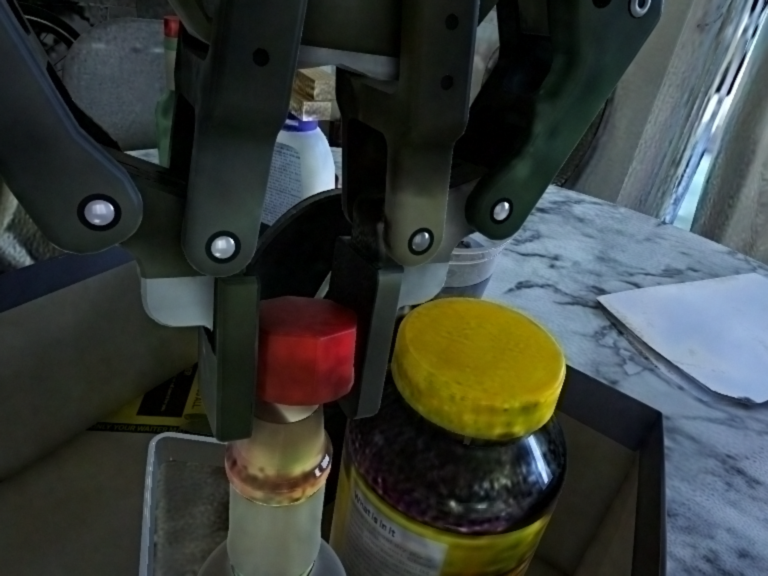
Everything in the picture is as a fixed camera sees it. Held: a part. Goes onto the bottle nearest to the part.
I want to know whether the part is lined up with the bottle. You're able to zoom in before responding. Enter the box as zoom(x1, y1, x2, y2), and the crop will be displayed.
zoom(180, 260, 400, 480)
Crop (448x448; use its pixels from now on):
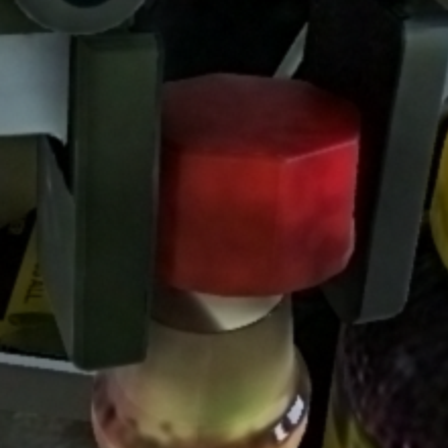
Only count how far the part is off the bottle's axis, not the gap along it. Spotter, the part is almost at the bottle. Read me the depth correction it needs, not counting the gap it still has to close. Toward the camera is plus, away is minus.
-4.3 mm
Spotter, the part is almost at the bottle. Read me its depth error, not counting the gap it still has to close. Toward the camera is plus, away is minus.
+4.3 mm
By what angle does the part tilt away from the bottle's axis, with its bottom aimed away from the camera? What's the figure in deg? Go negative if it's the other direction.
-15
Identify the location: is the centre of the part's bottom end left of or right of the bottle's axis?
Right
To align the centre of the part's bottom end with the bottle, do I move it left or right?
Left
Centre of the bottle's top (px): (210, 274)
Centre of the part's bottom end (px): (239, 239)
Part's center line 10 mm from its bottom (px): (244, 152)
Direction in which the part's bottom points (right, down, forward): [-0.09, 0.95, 0.29]
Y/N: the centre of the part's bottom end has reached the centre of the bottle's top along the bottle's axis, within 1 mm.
No
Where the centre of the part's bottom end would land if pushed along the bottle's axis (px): (235, 302)
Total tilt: 15°
